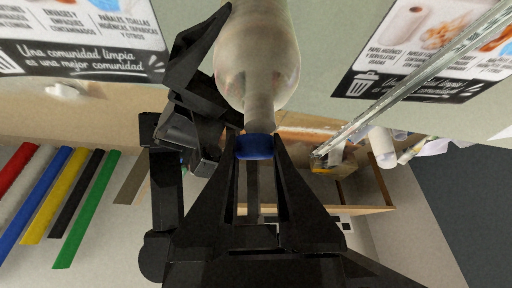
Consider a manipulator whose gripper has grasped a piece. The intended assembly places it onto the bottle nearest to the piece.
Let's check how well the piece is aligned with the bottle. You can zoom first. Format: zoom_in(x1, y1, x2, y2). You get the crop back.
zoom_in(200, 100, 300, 200)
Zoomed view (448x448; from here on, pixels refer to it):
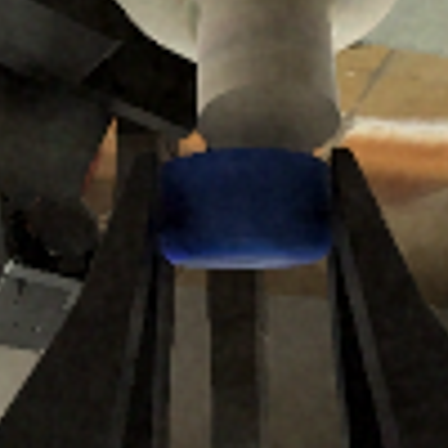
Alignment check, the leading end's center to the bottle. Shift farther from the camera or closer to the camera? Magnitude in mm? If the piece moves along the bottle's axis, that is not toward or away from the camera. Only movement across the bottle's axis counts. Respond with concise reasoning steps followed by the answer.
Leading end at (244, 170), bottle at (268, 125)
Gap along the axis ≈ 6.2 mm
Pushed straight on, it lands at (243, 139)
Its miss has a component of 12.5 px farther from the camera
Scale that way ≈ 3.25 px/mm
Offset = 12.5 / 3.25 = 3.8 mm
So: Closer, 3.8 mm
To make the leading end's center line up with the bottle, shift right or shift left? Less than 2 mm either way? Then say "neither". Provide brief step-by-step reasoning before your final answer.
Leading end at (244, 170), bottle at (268, 125)
Gap along the axis ≈ 6.2 mm
Pushed straight on, it lands at (243, 139)
Its miss has a component of 26.1 px left
Scale that way ≈ 5.9 px/mm
Offset = 26.1 / 5.9 = 4.4 mm
So: Right
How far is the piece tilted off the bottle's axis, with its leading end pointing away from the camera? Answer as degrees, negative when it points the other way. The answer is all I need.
-16
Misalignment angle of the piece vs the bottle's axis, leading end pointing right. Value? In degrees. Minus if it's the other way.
1
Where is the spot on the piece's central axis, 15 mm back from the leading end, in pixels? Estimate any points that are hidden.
(246, 259)
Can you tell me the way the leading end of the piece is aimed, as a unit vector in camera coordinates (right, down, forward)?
[-0.03, -0.98, 0.21]
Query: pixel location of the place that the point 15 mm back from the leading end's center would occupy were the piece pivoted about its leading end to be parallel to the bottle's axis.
(246, 251)
